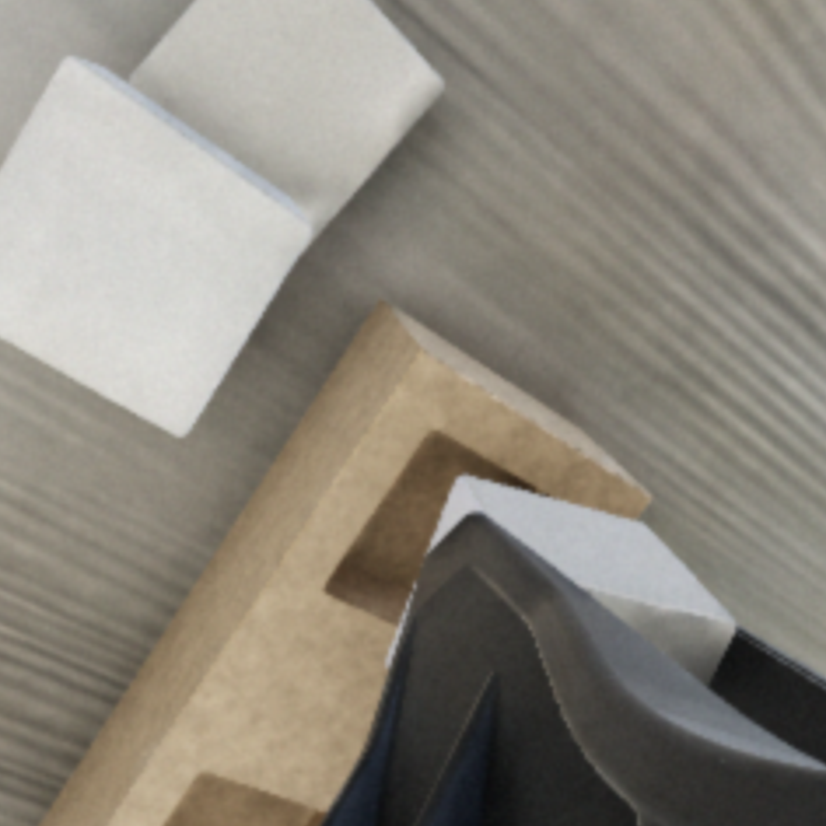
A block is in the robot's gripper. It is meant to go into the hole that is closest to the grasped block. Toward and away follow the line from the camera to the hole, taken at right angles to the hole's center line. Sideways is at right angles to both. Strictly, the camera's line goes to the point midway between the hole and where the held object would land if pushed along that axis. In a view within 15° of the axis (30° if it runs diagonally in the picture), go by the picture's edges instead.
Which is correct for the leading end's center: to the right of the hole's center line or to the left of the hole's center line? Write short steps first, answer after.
Leading end at (517, 593), hole at (456, 553)
Gap along the axis ≈ 17.9 mm
Pushed straight in, it lands at (484, 540)
Its miss has a component of 30.3 px right
Scale that way ≈ 6.5 px/mm
Offset = 30.3 / 6.5 = 4.7 mm
Answer: Right

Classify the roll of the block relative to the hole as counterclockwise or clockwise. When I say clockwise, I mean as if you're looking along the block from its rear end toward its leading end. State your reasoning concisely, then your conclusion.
Across its leading end, its midline runs from (480, 682) to (557, 498)
Matched to the hole, that would run from (457, 675) to (579, 507)
So it's rolled about 14° counterclockwise
Answer: Counterclockwise

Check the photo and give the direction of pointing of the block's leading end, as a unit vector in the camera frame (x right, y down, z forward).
[-0.28, -0.39, 0.87]

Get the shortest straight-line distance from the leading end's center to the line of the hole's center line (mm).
4.7
